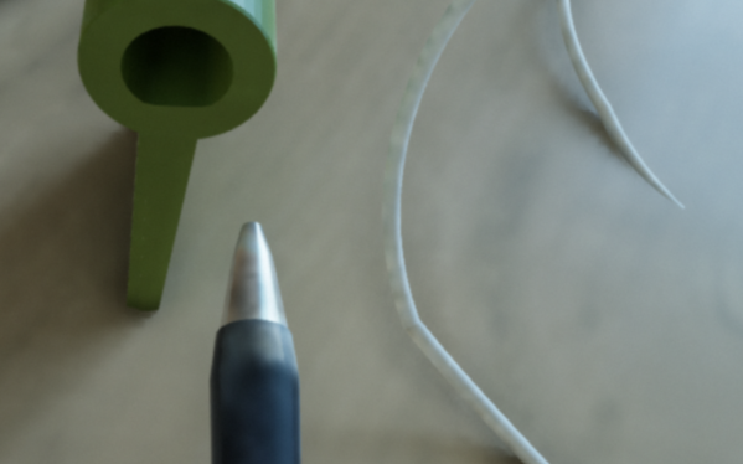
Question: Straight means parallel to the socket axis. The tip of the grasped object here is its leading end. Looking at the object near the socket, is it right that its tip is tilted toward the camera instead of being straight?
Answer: Yes
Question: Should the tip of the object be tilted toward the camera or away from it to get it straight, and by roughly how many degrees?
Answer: Away from the camera, 7°
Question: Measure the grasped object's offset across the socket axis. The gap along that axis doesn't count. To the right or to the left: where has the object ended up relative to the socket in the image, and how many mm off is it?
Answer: To the right, 10.6 mm
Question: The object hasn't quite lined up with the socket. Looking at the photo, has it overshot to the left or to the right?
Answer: It has overshot to the right.
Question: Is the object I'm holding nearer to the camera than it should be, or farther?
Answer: It's farther than it should be.
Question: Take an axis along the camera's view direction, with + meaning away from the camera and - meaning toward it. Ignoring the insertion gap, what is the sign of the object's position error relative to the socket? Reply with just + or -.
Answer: +
